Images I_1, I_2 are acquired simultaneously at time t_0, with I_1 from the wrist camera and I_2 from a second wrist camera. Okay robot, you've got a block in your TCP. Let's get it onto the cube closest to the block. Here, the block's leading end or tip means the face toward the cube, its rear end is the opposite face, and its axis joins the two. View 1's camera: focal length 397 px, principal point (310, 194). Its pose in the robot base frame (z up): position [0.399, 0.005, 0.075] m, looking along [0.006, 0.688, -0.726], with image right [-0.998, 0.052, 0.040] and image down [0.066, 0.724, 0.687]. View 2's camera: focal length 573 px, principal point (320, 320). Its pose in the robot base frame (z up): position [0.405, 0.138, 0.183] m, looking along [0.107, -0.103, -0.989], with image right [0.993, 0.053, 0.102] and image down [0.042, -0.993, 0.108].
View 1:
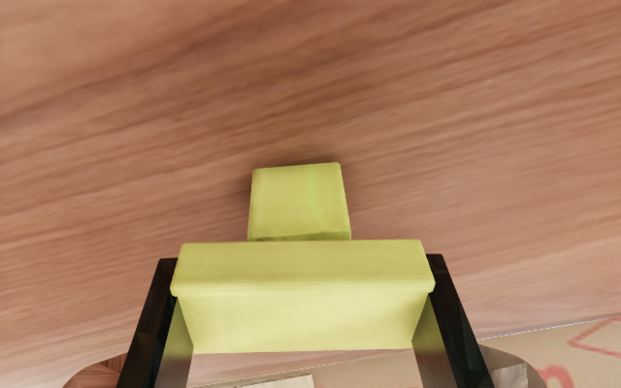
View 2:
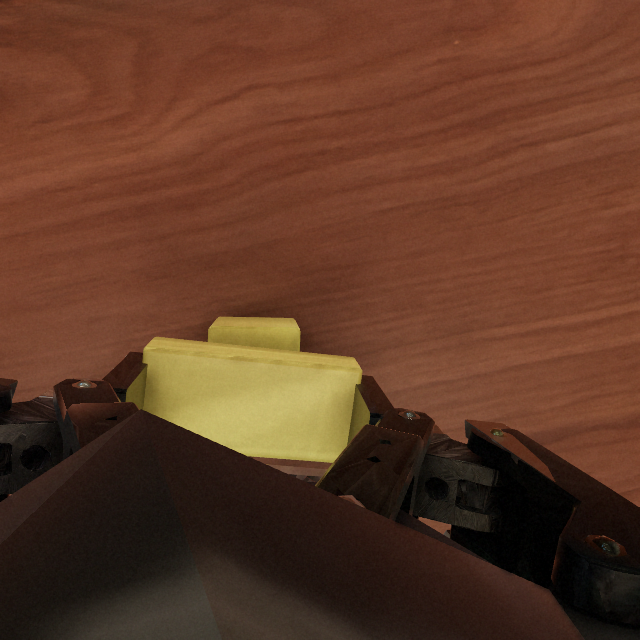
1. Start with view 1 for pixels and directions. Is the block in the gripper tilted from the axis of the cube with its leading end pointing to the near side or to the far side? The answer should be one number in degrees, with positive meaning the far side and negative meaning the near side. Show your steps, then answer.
If it were straight, the block would be seen about 55° from end-on
It's seen about 51° from end-on
Its rear end leans 55 - 51 = 4° to the near side, so its leading end points to the far side
So: +4

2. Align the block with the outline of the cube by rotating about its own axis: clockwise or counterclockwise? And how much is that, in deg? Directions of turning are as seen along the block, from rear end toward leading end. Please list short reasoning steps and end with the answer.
Across its leading end, its midline runs from (191, 277) to (410, 273)
Matched to the cube, that would run from (193, 283) to (412, 266)
So it's rolled about 5° clockwise
So: Counterclockwise, 5°

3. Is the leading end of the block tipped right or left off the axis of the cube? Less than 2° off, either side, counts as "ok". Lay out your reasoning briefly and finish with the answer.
Leading end at (302, 275)
10 mm back along its center line: (302, 306)
If it were straight, that would be at (303, 307)
The difference has a component of 0.2 px left
At about 3.9 px/mm, that's 0.2 / 3.9 = 0.1 mm
Its rear end leans asin(0.1 / 10) = 1° that way, so its leading end points right
So: ok

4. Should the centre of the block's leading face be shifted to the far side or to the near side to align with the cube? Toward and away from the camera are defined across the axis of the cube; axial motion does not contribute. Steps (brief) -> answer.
Leading end at (302, 275), cube at (302, 266)
Gap along the axis ≈ 6.6 mm
Pushed straight on, it lands at (301, 256)
Its miss has a component of 10.4 px to the near side
Scale that way ≈ 2.09 px/mm
Offset = 10.4 / 2.09 = 5.0 mm
So: Far side
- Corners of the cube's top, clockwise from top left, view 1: (243, 238), (352, 229), (352, 290), (260, 297)
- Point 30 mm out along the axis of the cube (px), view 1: (305, 368)
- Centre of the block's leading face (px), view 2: (251, 392)
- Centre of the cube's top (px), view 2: (252, 372)
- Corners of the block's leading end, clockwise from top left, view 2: (153, 335), (355, 356), (342, 446), (145, 429)
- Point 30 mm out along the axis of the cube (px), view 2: (251, 394)
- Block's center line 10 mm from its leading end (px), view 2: (250, 403)
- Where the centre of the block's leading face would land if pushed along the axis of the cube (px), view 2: (251, 387)

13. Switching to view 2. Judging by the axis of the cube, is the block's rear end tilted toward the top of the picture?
No

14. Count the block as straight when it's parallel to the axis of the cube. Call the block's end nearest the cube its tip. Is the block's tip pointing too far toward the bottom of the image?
No
